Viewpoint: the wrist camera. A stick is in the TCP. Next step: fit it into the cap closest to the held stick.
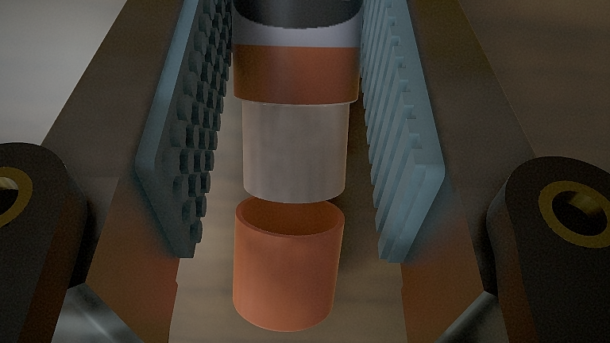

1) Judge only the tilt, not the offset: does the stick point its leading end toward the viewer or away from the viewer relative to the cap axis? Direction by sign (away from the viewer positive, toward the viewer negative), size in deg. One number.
-0.9
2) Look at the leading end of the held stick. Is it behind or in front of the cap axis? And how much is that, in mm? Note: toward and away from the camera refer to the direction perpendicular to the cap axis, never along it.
In front, 2.5 mm
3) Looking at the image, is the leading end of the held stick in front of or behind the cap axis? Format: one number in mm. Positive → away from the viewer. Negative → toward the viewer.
-2.5
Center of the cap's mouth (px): [290, 212]
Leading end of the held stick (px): [294, 184]
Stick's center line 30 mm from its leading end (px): [297, 47]
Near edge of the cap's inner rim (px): [288, 234]
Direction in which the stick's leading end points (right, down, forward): [-0.03, 0.95, 0.30]
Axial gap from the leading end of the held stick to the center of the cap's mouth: 8.0 mm
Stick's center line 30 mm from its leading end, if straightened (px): [306, 48]
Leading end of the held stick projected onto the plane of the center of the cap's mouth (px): [291, 216]
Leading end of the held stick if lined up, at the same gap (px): [293, 180]
